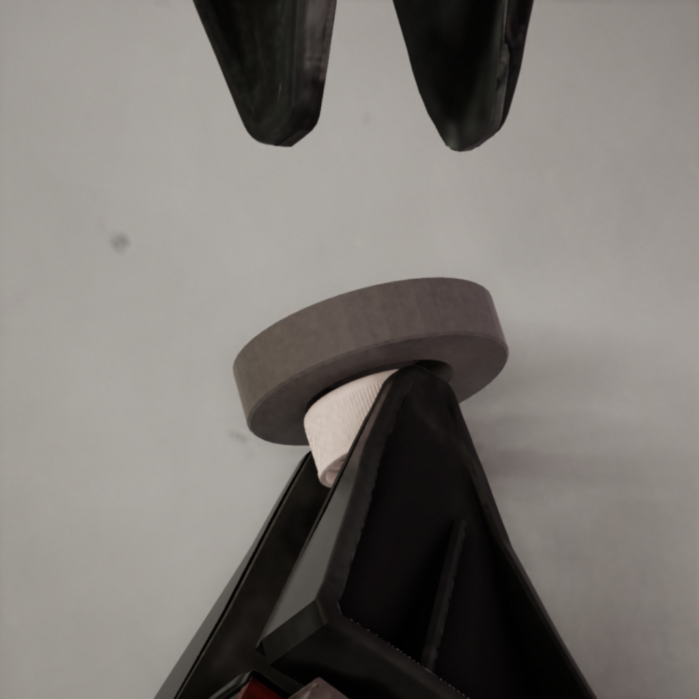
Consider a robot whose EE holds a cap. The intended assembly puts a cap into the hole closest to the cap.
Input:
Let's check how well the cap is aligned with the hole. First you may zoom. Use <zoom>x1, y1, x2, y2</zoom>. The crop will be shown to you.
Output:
<zoom>220, 180, 550, 510</zoom>
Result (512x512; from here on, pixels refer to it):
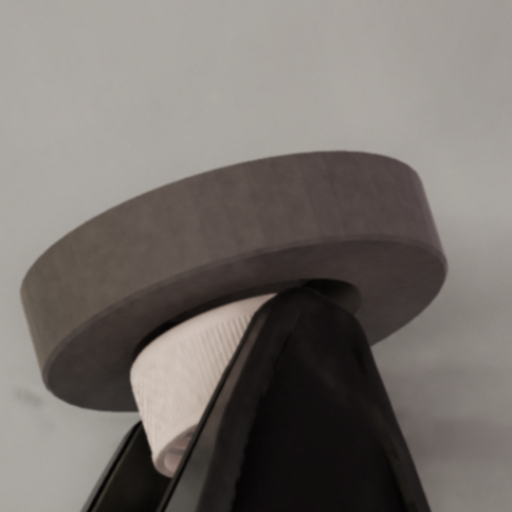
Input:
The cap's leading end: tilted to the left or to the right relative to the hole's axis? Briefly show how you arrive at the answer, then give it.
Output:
Leading end at [231, 336]
10 mm back along its center line: [254, 404]
If it were straight, that would be at [251, 405]
The difference has a component of 3.2 px to the right
At about 7.54 px/mm, that's 3.2 / 7.54 = 0.4 mm
Its back end leans asin(0.4 / 10) = 2° that way, so its leading end points to the left
So: Left
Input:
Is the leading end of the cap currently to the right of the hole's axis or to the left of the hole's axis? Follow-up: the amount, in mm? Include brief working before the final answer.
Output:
Leading end at [231, 336], hole at [247, 329]
Gap along the axis ≈ 1.9 mm
Pushed straight in, it lands at [227, 324]
Its miss has a component of 17.7 px to the left
Scale that way ≈ 7.45 px/mm
Offset = 17.7 / 7.45 = 2.4 mm
So: 2.4 mm left
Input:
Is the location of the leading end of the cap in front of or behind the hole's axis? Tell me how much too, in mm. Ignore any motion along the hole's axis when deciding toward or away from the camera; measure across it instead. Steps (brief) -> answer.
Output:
Leading end at [231, 336], hole at [247, 329]
Gap along the axis ≈ 1.9 mm
Pushed straight in, it lands at [227, 324]
Its miss has a component of 10.7 px toward the viewer
Scale that way ≈ 2.38 px/mm
Offset = 10.7 / 2.38 = 4.5 mm
So: 4.5 mm in front
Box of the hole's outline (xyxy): [131, 278, 362, 378]
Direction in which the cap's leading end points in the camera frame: [-0.30, -0.89, 0.34]
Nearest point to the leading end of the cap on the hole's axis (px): [251, 342]
